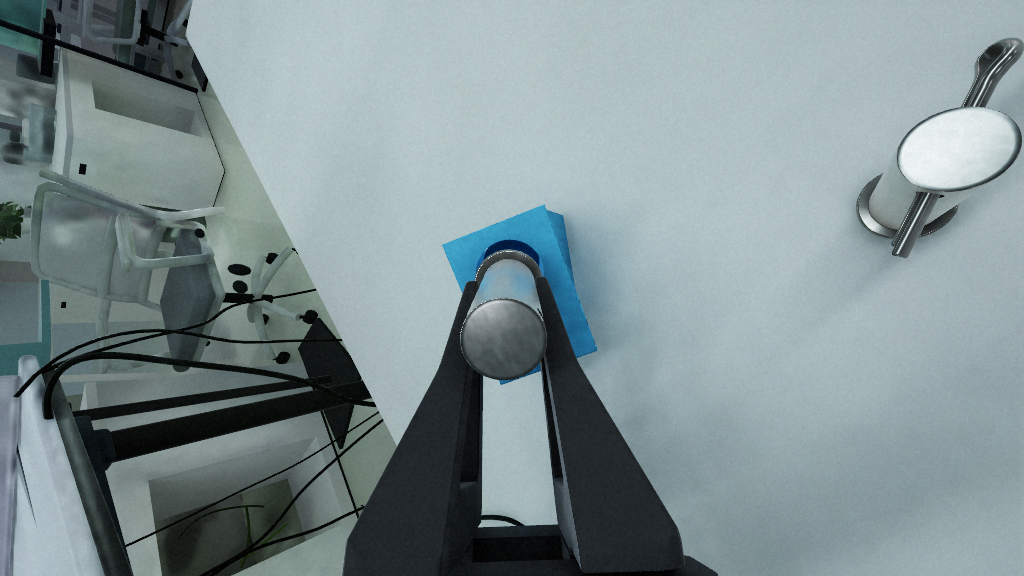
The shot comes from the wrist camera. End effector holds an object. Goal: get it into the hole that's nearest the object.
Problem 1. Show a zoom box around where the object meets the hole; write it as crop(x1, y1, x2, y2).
crop(430, 180, 620, 370)
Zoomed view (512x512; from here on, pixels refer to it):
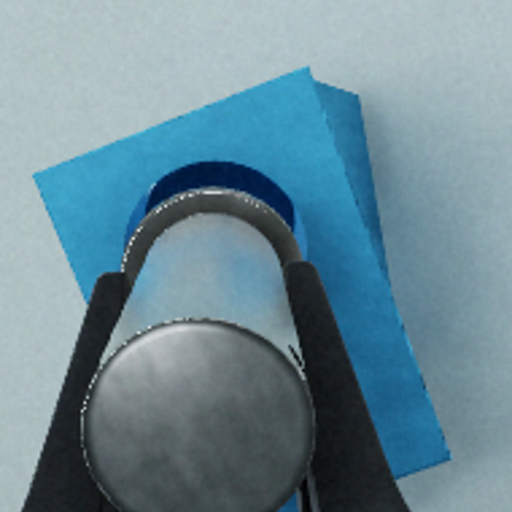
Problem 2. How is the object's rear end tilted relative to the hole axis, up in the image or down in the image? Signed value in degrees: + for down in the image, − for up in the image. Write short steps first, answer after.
Leading end at (212, 277)
50 mm back along its center line: (202, 381)
If it were straight, that would be at (200, 368)
The difference has a component of 12.4 px down in the image
At about 10.1 px/mm, that's 12.4 / 10.1 = 1.2 mm
Its rear end leans asin(1.2 / 50) = 1° that way, so its leading end points up in the image
Answer: 1
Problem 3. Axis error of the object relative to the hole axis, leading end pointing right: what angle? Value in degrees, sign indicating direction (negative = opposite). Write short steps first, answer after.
Leading end at (212, 277)
50 mm back along its center line: (202, 381)
If it were straight, that would be at (200, 368)
The difference has a component of 2.8 px right
At about 10.43 px/mm, that's 2.8 / 10.43 = 0.3 mm
Its rear end leans asin(0.3 / 50) = 0° that way
Answer: 0
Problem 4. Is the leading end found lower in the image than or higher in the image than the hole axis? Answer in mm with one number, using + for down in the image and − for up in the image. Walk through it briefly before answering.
Leading end at (212, 277), hole at (215, 252)
Gap along the axis ≈ 11.3 mm
Pushed straight in, it lands at (214, 265)
Its miss has a component of 12.2 px down in the image
Scale that way ≈ 6.47 px/mm
Offset = 12.2 / 6.47 = 1.9 mm
Answer: 1.9
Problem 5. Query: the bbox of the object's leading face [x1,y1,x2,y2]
[121, 186, 304, 366]
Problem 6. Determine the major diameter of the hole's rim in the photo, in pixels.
183 px
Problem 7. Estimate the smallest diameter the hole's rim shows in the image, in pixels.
180 px
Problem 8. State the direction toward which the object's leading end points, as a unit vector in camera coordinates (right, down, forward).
[0.01, -0.21, 0.98]
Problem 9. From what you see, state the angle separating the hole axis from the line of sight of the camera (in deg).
9 degrees
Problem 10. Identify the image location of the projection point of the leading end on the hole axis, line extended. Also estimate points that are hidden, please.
(213, 264)
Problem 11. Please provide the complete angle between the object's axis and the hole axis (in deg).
1 degree
